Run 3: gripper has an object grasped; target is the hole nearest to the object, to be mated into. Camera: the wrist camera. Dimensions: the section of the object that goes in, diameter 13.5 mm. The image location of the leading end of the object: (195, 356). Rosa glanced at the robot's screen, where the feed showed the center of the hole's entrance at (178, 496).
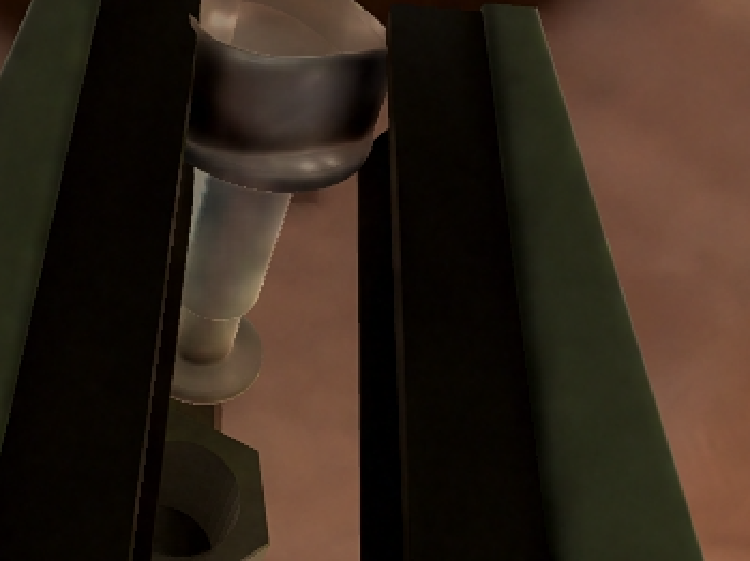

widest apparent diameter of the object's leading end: 132 px
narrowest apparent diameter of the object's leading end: 99 px
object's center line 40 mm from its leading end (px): (283, 31)
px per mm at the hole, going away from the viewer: 7.6
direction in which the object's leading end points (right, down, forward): [-0.26, 0.77, 0.58]
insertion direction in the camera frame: [-0.28, 0.70, 0.66]
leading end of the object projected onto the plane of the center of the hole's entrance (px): (151, 492)
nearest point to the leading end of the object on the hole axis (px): (226, 361)
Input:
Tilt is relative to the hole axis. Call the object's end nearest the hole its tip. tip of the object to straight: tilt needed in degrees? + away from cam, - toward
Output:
+6°
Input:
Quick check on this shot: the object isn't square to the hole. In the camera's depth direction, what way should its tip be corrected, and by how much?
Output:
Away from the camera, 6°
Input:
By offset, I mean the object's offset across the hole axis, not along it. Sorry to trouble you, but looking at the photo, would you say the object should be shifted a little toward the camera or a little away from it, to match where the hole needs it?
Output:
away
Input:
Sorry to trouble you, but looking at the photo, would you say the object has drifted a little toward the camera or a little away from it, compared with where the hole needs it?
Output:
toward
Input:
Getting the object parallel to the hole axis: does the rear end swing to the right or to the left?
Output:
right
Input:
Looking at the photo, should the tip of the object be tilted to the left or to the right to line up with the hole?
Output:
To the left.
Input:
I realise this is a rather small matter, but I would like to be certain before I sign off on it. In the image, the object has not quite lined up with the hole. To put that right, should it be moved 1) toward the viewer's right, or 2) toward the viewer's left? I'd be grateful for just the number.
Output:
1
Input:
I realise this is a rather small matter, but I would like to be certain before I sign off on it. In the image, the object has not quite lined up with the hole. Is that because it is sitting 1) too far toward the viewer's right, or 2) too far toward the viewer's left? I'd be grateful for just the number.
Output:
2
